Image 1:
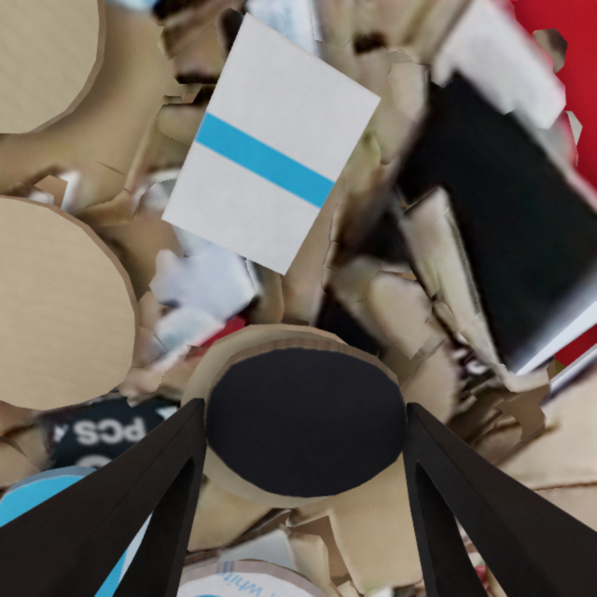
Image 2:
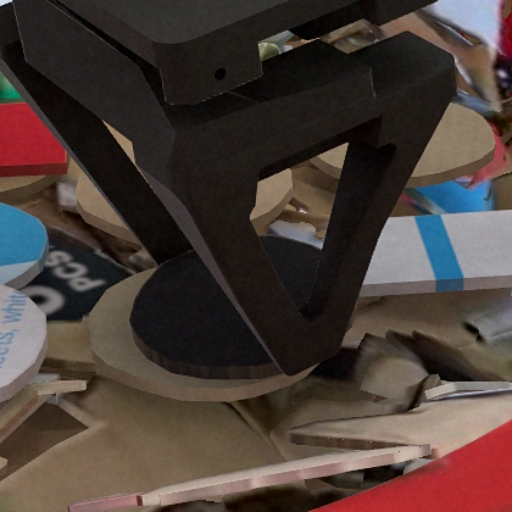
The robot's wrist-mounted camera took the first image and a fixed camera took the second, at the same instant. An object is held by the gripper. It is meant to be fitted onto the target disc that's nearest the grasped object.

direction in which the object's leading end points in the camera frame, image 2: [0.12, 0.86, 0.50]
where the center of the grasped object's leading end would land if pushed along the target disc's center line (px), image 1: (305, 411)
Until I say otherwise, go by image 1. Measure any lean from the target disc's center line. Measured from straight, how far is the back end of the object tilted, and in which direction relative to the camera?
7°, away from the camera
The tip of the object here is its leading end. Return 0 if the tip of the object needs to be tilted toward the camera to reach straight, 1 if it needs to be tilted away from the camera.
1
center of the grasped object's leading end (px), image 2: (244, 310)
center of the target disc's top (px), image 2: (212, 317)
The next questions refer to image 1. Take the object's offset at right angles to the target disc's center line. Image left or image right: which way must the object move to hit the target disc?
Image left
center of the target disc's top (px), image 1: (282, 425)
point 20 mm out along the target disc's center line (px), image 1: (277, 477)
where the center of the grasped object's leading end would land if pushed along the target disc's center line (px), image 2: (244, 323)
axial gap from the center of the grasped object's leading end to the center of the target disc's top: 3.6 mm
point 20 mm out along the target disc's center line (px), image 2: (209, 245)
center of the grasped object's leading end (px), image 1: (305, 418)
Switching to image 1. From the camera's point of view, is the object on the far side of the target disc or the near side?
The near side
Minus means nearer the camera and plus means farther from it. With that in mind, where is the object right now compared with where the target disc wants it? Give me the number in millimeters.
-5.3 mm
